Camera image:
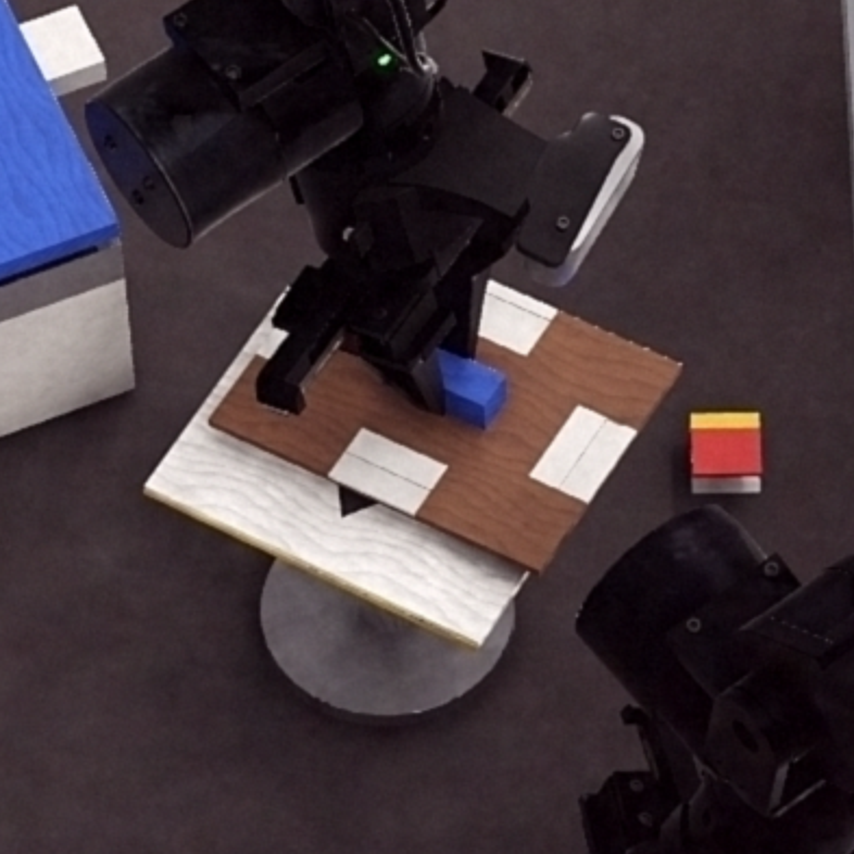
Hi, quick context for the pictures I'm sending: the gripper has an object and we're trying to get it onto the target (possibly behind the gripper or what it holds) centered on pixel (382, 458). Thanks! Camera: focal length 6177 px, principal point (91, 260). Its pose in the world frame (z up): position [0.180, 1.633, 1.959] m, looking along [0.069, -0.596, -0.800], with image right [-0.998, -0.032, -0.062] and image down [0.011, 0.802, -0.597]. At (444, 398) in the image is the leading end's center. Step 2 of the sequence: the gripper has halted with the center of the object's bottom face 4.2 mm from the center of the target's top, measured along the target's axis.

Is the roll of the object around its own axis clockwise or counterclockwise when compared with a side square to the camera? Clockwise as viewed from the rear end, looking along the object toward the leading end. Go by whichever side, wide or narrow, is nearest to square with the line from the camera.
Clockwise
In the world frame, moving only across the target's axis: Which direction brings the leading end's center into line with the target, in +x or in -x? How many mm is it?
+x, 22.8 mm
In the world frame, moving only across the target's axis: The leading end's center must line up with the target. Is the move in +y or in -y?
+y
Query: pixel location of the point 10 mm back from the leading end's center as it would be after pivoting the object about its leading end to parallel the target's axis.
(444, 382)
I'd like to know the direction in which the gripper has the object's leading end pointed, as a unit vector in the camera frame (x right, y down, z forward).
[0.09, 0.61, 0.79]
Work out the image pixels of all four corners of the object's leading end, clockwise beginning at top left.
(354, 226), (682, 370), (539, 577), (207, 425)
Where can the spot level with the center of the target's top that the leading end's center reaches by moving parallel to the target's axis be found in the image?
(445, 404)
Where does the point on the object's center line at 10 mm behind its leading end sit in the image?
(443, 381)
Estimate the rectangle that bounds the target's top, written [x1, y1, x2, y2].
[142, 281, 622, 643]
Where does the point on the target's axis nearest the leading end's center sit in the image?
(382, 452)
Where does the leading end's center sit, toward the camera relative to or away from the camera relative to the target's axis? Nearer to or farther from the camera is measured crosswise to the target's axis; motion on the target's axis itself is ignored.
Away
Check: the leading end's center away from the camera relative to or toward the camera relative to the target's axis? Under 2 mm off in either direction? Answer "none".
Away
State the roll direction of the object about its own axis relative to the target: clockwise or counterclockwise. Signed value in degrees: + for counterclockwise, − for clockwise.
-1
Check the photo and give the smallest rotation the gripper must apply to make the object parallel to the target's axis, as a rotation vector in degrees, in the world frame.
[-1, -2, 0]
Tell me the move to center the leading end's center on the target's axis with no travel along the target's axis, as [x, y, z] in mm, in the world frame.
[22.8, 23.9, 0.0]
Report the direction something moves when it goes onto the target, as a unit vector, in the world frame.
[0.00, 0.00, -1.00]
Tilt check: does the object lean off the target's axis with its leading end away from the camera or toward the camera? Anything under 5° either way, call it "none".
none
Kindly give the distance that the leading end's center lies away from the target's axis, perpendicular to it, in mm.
33.1 mm
